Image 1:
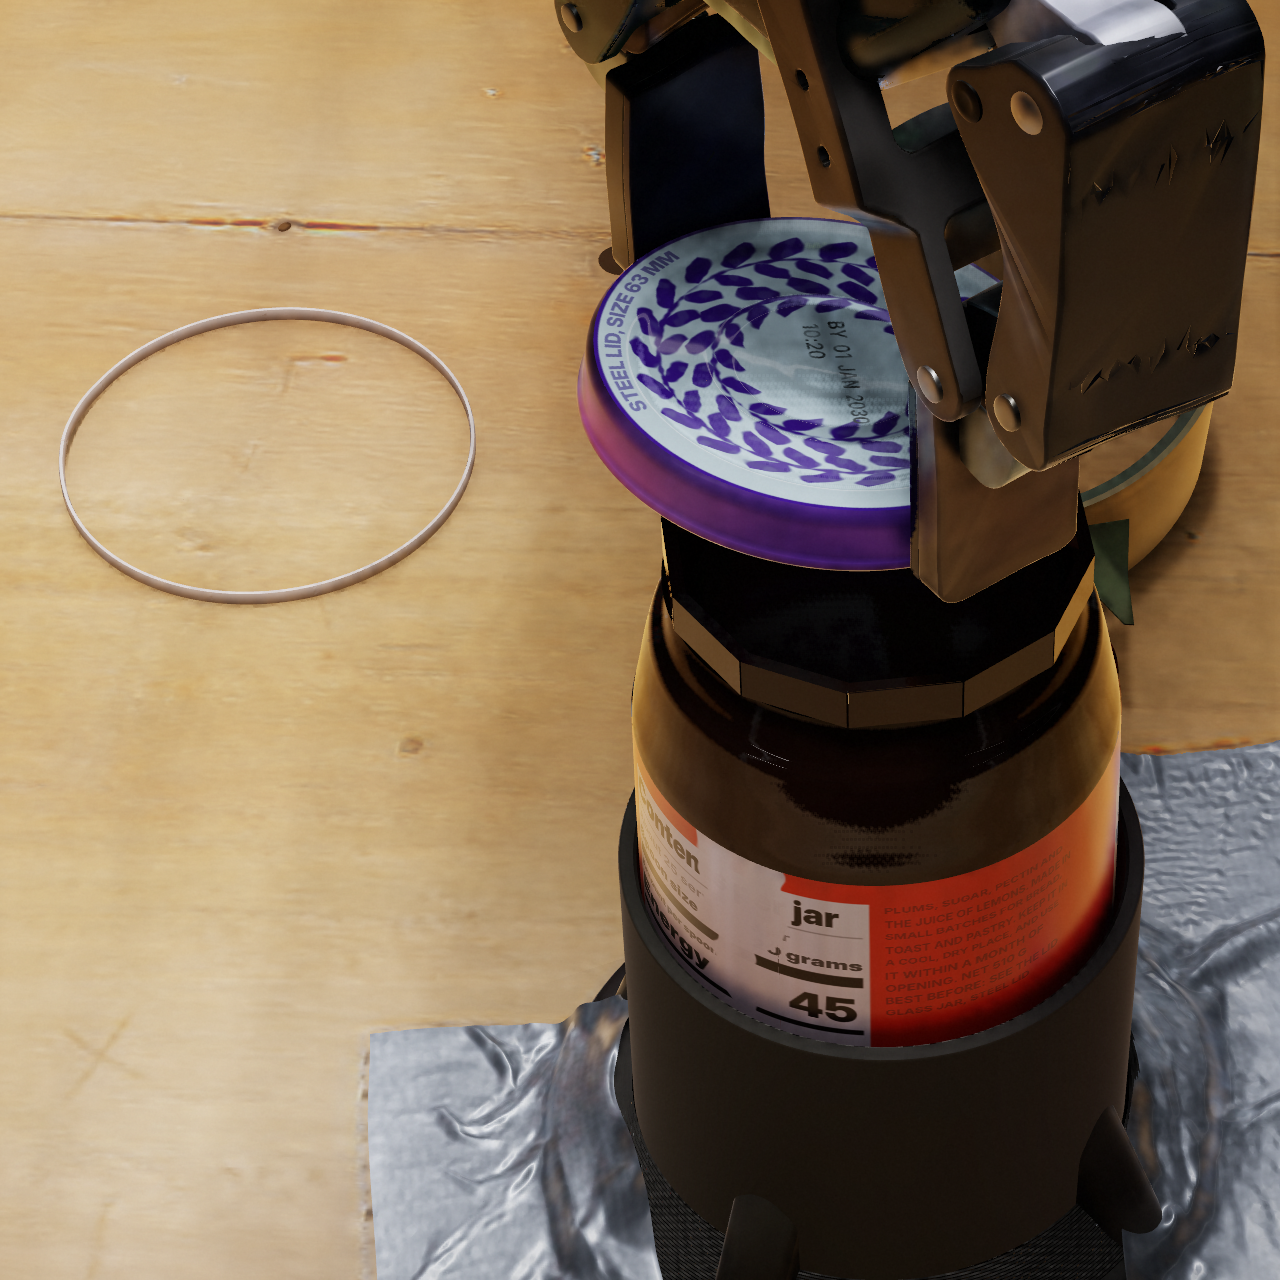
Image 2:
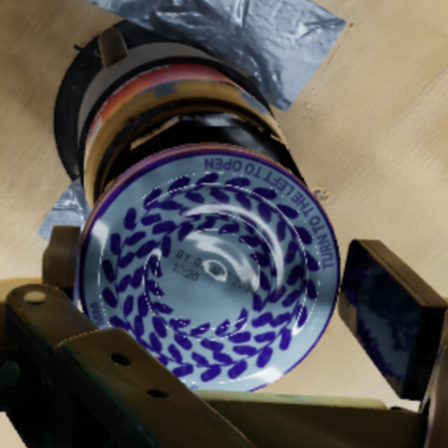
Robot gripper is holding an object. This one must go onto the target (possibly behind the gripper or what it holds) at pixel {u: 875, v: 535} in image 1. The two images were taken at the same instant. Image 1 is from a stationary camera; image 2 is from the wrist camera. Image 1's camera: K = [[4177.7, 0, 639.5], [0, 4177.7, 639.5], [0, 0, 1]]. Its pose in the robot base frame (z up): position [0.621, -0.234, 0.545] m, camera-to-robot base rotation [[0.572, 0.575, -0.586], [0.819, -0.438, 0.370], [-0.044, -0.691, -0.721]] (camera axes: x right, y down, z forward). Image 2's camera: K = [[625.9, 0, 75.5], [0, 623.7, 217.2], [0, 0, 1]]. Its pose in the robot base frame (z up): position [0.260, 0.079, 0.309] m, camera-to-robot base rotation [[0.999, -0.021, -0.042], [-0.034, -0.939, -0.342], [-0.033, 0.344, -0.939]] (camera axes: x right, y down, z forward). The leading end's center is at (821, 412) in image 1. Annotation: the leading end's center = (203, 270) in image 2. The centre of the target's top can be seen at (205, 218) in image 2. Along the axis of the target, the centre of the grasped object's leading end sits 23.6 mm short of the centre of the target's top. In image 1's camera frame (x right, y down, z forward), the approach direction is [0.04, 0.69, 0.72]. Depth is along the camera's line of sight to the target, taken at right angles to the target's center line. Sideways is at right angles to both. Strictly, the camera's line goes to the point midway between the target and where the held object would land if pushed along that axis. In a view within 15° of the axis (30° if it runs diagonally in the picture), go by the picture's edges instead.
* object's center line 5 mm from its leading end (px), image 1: (826, 382)
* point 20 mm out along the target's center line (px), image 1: (875, 430)
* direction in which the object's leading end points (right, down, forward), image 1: [-0.10, 0.75, 0.66]
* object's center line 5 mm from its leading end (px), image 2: (206, 275)
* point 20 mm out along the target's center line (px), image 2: (218, 244)
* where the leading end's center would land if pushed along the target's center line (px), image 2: (190, 236)
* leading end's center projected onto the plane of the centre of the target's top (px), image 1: (824, 536)

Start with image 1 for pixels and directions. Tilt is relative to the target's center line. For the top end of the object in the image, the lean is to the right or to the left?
right

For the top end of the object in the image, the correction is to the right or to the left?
left

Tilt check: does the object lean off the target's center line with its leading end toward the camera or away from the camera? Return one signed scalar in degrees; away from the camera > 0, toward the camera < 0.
-5

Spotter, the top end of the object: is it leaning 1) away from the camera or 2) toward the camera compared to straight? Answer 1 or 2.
1

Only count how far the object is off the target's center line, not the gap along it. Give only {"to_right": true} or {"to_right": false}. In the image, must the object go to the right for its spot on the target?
{"to_right": true}

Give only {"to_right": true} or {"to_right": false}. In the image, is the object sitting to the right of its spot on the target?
{"to_right": false}

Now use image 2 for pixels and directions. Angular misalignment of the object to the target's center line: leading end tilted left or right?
left

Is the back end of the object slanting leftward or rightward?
It slants rightward.

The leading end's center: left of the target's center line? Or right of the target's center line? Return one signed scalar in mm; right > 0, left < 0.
-6.2

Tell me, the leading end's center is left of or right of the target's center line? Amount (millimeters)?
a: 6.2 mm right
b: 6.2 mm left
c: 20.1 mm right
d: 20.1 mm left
b
